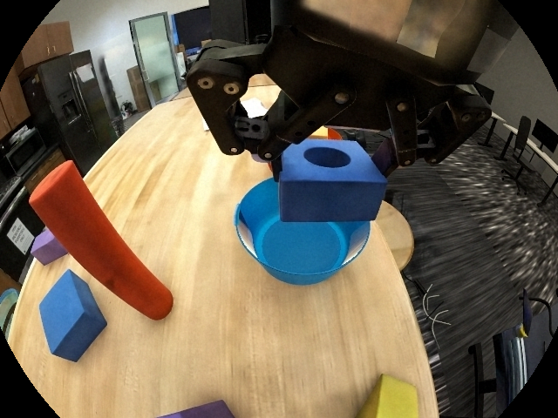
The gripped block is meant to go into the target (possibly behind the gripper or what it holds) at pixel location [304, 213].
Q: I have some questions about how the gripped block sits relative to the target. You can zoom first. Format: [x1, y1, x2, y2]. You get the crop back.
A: [150, 110, 430, 390]
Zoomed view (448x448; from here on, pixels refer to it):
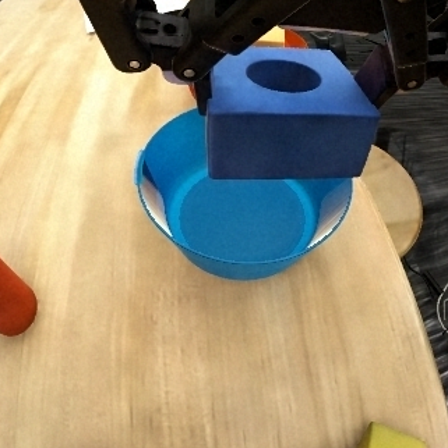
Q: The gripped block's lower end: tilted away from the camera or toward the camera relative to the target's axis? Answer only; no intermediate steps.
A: toward
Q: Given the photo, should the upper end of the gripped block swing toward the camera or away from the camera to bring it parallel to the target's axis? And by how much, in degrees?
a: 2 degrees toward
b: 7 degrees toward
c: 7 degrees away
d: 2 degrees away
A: b
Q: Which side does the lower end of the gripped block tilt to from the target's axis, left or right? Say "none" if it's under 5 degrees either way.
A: none
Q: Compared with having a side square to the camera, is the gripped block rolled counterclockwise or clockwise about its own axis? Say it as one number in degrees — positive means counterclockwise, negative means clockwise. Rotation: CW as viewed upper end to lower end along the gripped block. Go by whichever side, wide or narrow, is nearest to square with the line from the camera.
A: 14
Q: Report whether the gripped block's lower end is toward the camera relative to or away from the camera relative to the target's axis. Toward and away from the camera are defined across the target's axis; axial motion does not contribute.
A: away
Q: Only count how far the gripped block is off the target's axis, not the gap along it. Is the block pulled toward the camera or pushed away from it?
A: pushed
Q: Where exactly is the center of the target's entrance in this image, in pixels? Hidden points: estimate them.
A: (246, 165)
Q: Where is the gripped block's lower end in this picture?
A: (275, 134)
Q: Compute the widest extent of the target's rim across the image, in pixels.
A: 208
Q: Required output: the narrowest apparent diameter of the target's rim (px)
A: 157
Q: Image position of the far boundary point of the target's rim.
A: (255, 102)
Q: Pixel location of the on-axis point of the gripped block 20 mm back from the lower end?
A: (279, 102)
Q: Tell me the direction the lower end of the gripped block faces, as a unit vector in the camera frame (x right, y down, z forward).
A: [0.01, 0.78, 0.63]
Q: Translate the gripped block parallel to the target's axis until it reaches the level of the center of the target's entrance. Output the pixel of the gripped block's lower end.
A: (273, 148)
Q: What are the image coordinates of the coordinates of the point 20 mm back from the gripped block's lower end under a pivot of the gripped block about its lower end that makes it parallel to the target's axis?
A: (278, 105)
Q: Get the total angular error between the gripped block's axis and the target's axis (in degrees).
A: 7
